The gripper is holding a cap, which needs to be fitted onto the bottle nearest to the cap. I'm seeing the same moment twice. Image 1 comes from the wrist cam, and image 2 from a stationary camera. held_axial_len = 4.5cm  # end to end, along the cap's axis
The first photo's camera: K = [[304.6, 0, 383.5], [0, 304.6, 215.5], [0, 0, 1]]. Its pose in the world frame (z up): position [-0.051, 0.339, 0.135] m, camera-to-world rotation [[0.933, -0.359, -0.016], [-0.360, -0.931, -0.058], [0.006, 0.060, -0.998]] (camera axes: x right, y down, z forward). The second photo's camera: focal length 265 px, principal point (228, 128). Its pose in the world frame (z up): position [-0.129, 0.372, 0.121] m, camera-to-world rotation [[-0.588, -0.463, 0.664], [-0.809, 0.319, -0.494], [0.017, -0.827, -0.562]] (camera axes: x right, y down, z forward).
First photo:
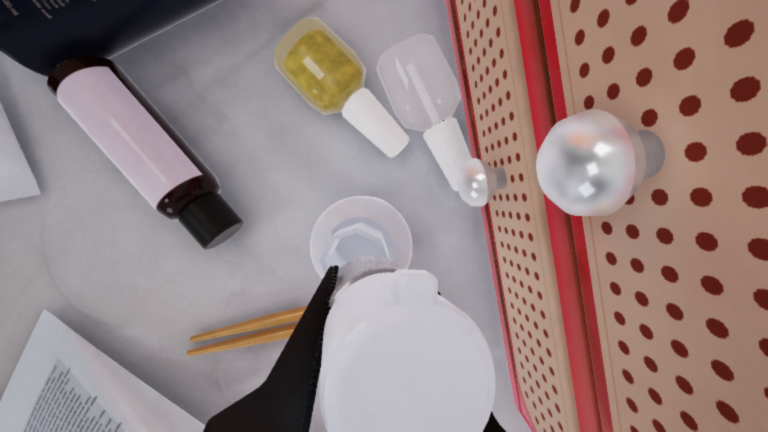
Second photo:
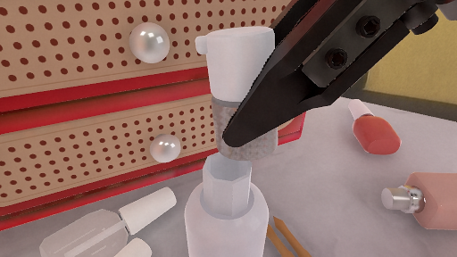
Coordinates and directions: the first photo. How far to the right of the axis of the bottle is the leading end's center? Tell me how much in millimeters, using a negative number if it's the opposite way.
6.7
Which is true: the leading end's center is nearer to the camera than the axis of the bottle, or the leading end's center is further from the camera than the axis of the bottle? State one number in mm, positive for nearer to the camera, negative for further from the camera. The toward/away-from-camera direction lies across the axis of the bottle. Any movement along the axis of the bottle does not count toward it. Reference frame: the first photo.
-8.1
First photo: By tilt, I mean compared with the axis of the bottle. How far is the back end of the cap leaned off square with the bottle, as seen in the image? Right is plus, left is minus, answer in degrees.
8°
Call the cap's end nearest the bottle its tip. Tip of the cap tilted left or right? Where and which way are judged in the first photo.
Left
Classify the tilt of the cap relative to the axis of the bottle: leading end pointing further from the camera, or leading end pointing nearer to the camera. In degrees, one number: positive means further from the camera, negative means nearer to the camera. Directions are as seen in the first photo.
6
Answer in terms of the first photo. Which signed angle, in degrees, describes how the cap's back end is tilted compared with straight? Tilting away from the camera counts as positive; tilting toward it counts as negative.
-6°
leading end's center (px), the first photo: (370, 301)
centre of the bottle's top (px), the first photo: (354, 262)
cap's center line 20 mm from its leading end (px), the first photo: (382, 326)
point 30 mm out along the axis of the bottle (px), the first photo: (340, 296)
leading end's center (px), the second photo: (247, 145)
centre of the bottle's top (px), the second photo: (227, 165)
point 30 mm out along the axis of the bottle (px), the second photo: (229, 99)
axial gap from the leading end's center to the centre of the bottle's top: 5.2 mm
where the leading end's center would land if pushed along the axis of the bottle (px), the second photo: (246, 155)
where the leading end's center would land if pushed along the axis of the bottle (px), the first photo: (371, 295)
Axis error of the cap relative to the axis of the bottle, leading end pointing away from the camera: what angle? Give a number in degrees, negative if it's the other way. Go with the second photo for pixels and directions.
-8
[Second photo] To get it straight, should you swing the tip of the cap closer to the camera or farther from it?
farther
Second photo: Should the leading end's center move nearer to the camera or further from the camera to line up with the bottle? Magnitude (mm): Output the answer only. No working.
7.3 mm nearer
